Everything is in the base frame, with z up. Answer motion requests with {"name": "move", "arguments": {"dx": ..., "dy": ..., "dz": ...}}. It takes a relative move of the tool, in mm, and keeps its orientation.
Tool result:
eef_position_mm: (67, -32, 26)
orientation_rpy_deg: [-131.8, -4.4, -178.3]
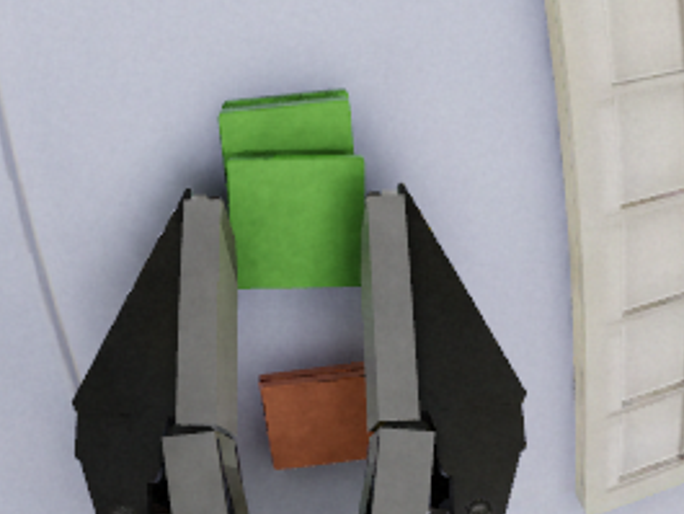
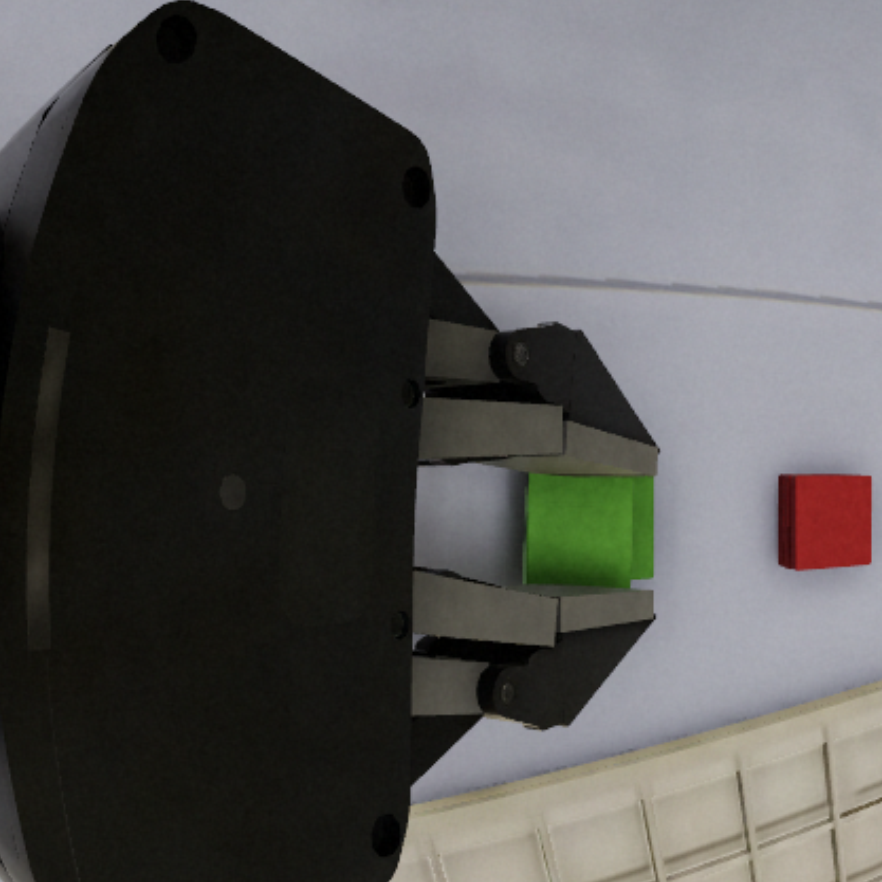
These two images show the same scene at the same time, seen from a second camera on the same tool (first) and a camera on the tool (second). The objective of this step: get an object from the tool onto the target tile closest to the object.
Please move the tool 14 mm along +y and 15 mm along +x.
{"name": "move", "arguments": {"dx": 15, "dy": 14, "dz": 0}}
